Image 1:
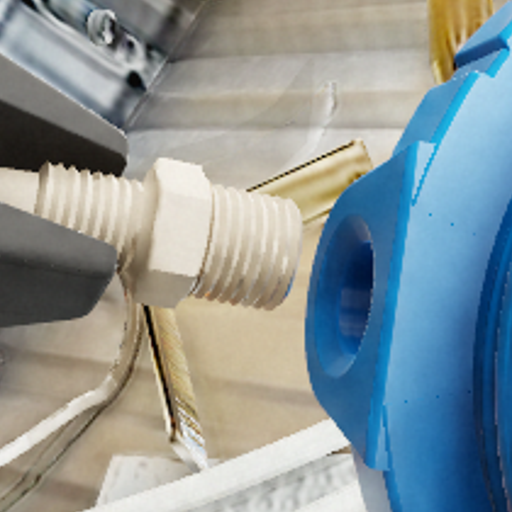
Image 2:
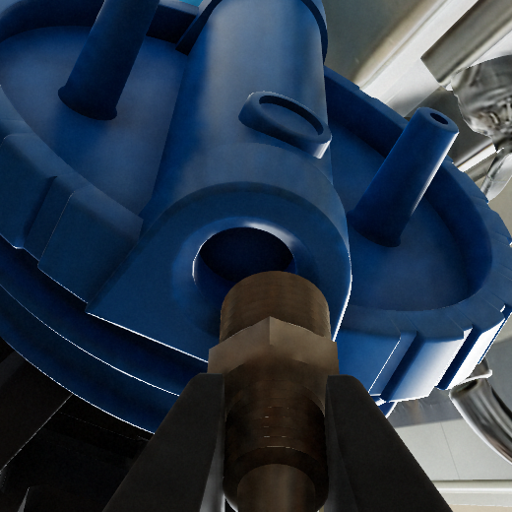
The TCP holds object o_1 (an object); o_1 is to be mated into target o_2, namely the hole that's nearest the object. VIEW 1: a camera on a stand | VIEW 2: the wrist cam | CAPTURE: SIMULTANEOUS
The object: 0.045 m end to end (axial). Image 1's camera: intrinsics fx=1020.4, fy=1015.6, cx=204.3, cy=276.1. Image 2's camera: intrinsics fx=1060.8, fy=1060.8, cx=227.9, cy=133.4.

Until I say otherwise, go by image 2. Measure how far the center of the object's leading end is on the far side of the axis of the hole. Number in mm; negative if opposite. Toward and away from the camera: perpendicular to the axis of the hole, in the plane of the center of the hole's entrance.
-0.2

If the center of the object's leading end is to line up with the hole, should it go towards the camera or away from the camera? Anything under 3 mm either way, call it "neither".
neither

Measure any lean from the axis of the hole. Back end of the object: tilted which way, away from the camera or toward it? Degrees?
Away from the camera, 4°

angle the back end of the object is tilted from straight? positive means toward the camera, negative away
-4°

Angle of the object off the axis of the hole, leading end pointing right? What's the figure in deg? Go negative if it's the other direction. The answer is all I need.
-1

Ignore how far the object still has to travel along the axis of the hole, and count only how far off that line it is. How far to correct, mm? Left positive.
4.1 mm

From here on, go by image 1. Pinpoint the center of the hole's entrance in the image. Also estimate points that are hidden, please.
[342, 295]

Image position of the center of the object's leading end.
[282, 255]

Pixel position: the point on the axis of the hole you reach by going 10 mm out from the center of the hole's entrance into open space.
[259, 284]

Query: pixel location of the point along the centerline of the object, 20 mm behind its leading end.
[114, 224]

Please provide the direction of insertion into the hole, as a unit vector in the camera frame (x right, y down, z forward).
[0.97, 0.13, 0.20]

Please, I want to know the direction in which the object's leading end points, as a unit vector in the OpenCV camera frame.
[0.95, 0.17, 0.25]

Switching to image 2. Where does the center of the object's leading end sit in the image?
[274, 312]

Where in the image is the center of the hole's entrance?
[244, 281]

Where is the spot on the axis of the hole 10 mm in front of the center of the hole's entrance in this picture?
[241, 324]

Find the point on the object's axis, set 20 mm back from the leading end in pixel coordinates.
[275, 426]

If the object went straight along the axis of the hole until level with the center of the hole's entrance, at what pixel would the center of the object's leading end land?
[275, 281]

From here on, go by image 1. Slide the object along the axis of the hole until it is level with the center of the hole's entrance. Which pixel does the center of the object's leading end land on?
[341, 264]
